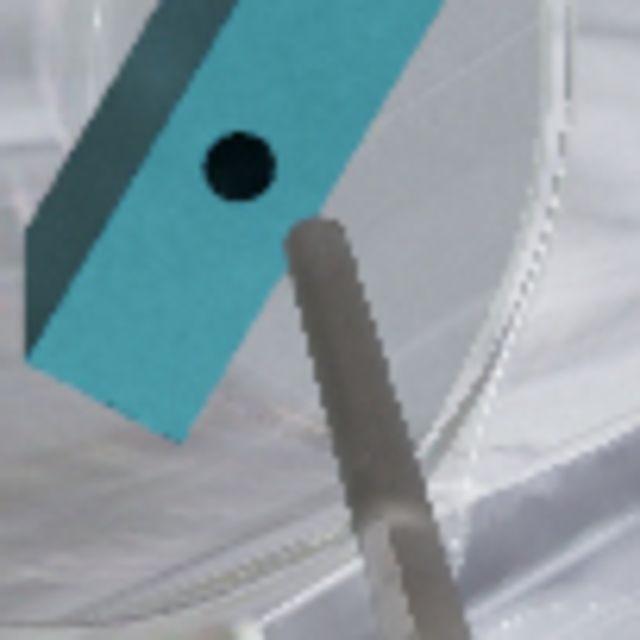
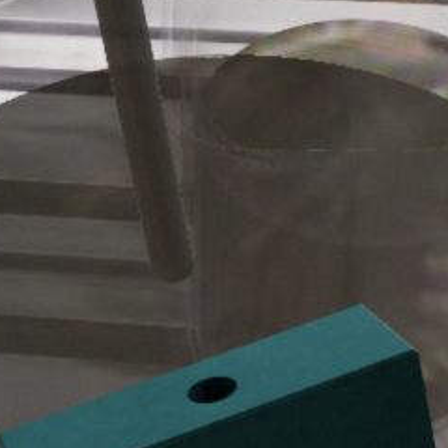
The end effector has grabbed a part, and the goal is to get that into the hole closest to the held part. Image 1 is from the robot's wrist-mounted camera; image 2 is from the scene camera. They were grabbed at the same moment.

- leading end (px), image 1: [314, 239]
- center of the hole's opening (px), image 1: [239, 167]
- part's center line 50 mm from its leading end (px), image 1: [372, 447]
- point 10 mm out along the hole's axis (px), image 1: [246, 192]
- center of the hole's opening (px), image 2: [211, 389]
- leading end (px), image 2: [176, 281]
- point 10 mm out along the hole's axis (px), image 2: [193, 317]
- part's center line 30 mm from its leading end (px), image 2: [126, 42]
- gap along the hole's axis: 12.2 mm
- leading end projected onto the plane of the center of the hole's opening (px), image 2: [198, 368]
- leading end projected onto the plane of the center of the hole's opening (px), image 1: [302, 206]

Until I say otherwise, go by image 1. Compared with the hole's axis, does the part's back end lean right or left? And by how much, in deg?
0°

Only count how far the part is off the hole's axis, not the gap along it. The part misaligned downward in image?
Yes

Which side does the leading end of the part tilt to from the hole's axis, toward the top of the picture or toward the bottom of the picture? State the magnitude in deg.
up, 3°

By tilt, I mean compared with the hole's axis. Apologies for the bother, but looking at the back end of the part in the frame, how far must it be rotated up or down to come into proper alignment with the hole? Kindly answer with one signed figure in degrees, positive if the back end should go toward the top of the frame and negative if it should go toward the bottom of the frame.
+3°

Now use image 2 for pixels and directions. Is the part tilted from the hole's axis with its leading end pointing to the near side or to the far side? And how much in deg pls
near side, 2°

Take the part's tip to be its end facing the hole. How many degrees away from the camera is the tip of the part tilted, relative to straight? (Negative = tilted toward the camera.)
-2°
